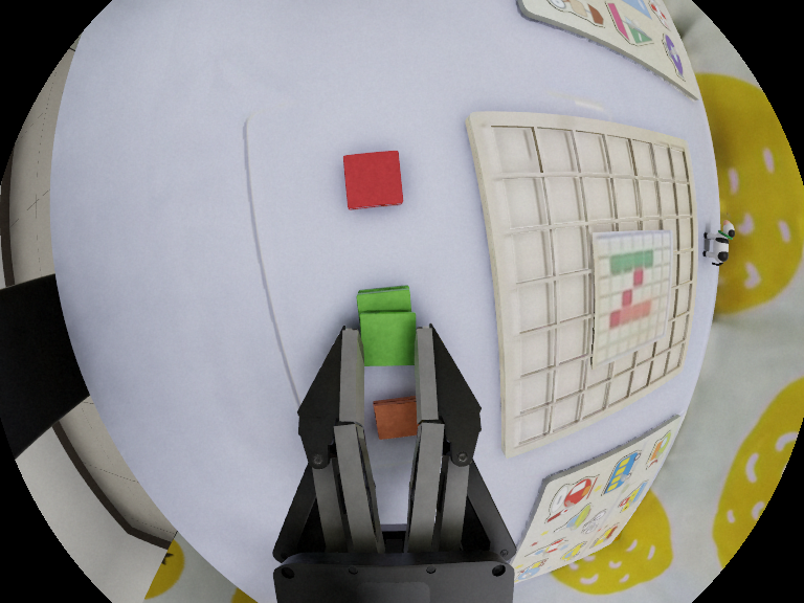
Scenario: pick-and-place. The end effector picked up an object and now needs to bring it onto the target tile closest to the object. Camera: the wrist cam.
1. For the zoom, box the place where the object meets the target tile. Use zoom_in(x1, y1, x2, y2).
zoom_in(290, 230, 450, 390)
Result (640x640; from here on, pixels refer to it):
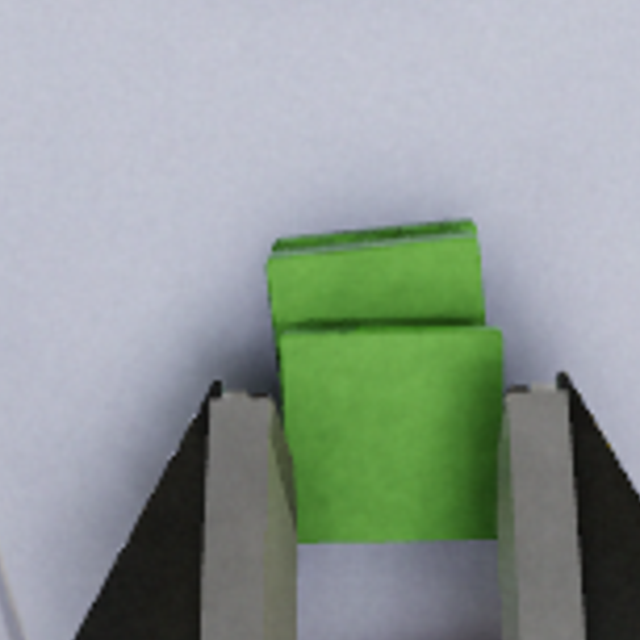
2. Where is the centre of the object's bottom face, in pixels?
[394, 433]
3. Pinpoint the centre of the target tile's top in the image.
[382, 351]
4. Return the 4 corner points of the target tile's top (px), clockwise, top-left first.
[262, 258], [480, 235], [495, 438], [289, 461]
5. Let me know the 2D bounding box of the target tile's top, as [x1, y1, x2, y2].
[262, 235, 495, 461]
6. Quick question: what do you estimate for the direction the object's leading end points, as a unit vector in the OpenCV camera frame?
[-0.03, -0.16, 0.99]
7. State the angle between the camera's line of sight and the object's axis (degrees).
16°
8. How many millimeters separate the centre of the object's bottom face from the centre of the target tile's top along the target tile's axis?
6 mm
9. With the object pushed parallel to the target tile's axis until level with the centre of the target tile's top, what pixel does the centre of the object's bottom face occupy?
[391, 417]
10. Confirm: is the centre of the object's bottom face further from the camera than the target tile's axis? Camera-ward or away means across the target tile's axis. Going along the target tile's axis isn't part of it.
yes
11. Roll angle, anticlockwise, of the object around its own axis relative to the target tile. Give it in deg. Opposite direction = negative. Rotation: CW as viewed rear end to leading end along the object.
-4
